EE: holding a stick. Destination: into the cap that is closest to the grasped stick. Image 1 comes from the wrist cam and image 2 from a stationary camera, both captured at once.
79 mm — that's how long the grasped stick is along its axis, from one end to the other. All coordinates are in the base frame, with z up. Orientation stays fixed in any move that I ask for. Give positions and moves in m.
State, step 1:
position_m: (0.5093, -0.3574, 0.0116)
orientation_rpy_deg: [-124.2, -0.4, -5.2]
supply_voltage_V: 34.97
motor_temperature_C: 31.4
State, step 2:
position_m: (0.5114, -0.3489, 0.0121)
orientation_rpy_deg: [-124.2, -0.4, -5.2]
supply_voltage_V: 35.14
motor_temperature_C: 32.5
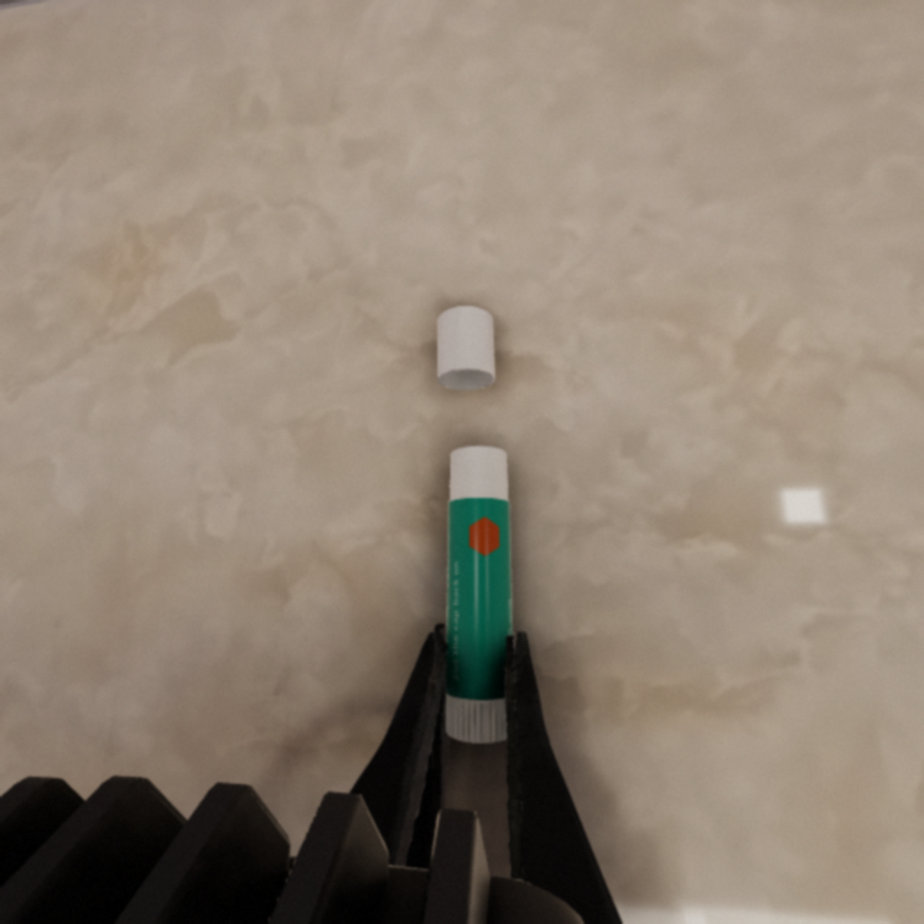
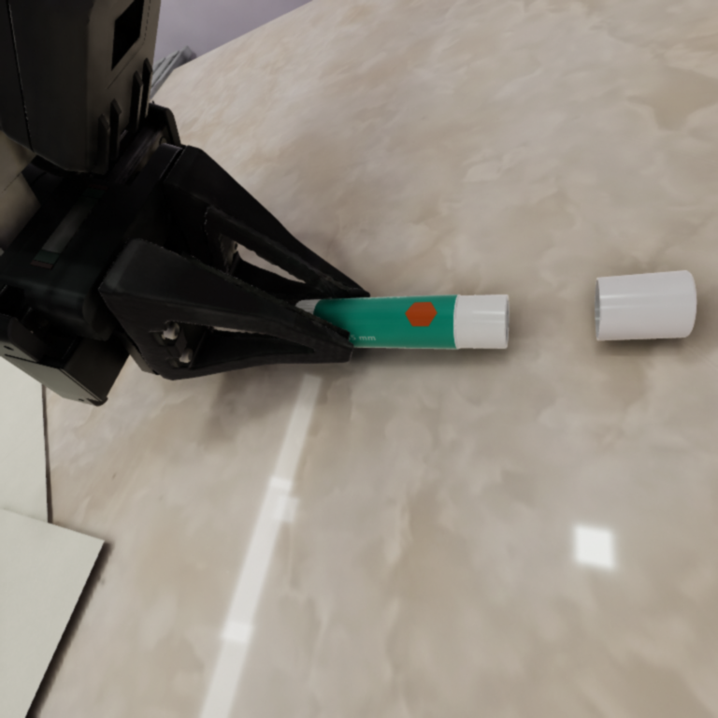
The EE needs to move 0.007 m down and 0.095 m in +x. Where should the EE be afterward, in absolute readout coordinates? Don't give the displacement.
(0.6064, -0.3489, 0.0051)
